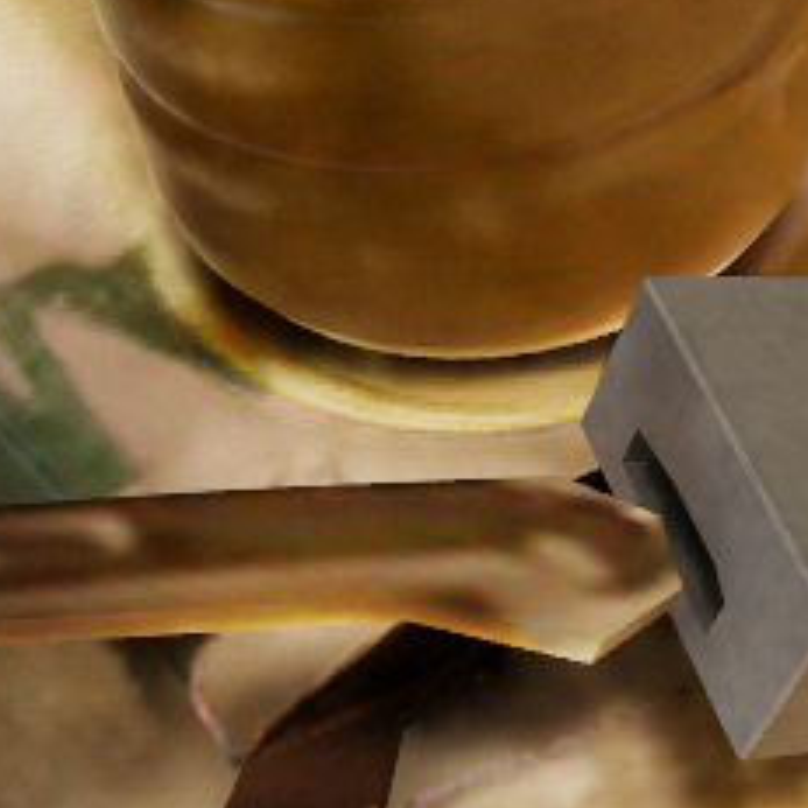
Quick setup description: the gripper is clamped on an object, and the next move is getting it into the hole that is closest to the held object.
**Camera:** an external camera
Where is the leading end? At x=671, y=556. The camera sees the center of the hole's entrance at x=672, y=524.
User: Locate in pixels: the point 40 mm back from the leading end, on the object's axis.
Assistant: x=188, y=593
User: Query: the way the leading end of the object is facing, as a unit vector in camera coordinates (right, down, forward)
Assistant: [0.91, -0.06, 0.41]
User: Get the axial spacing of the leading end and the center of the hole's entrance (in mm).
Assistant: 1.2 mm
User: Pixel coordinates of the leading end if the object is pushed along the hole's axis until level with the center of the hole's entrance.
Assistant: x=683, y=555
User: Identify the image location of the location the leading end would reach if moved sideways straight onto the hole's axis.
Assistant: x=660, y=525
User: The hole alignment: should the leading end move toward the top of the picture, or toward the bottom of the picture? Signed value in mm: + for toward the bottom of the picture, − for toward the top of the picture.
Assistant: -2.5
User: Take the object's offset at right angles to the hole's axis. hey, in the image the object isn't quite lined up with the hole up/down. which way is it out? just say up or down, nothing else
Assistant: down
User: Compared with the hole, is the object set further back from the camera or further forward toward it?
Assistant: Further forward
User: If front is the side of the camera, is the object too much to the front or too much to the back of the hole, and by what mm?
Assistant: Too much to the front, 1.3 mm.
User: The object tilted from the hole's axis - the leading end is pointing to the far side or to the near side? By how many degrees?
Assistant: 0°
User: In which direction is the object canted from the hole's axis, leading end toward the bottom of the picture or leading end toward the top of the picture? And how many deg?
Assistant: 0°
